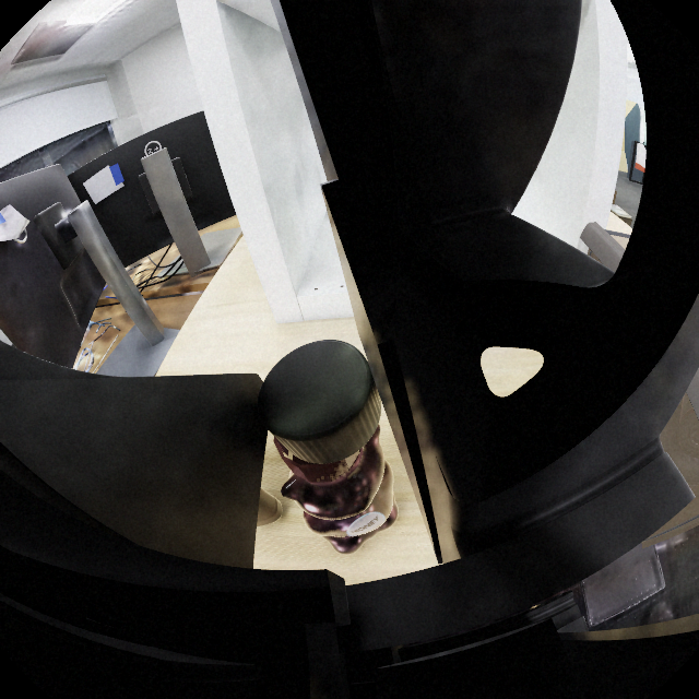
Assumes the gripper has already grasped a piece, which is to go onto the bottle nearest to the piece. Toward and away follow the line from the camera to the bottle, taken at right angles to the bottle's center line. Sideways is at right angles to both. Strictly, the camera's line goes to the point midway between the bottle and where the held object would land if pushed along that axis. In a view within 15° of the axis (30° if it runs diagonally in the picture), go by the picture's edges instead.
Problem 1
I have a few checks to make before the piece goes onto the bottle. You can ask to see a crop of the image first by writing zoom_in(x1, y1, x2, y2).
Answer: zoom_in(200, 290, 450, 540)
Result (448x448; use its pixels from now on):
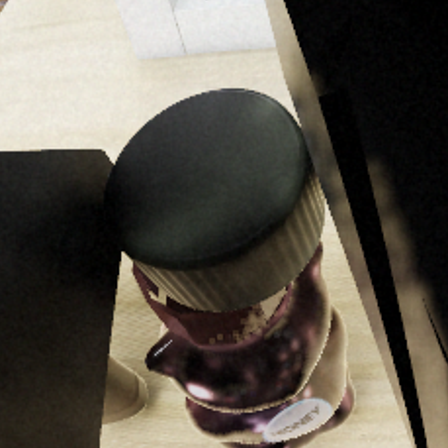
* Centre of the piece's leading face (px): (230, 219)
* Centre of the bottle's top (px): (203, 250)
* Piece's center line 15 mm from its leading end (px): (205, 181)
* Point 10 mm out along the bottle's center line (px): (191, 227)
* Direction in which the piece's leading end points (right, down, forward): [0.25, 0.60, 0.76]
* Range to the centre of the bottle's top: 12.7 cm
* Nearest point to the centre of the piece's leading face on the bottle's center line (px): (186, 216)
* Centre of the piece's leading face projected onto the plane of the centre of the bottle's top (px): (243, 254)
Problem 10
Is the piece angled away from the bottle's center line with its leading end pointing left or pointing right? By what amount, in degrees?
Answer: 8° right
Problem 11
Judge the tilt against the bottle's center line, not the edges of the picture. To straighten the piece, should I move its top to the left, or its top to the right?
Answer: Top to the right
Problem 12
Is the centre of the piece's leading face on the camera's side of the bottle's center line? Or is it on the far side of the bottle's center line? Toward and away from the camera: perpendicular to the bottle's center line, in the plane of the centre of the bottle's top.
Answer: Camera's side
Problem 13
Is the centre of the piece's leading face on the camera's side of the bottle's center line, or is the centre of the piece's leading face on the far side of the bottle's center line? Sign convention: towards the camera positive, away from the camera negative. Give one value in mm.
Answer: +5
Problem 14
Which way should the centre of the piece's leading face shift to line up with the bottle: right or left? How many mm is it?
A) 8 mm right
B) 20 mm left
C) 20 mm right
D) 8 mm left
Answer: D
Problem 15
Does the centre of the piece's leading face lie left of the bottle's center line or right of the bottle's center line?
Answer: Right
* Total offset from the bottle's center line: 9 mm
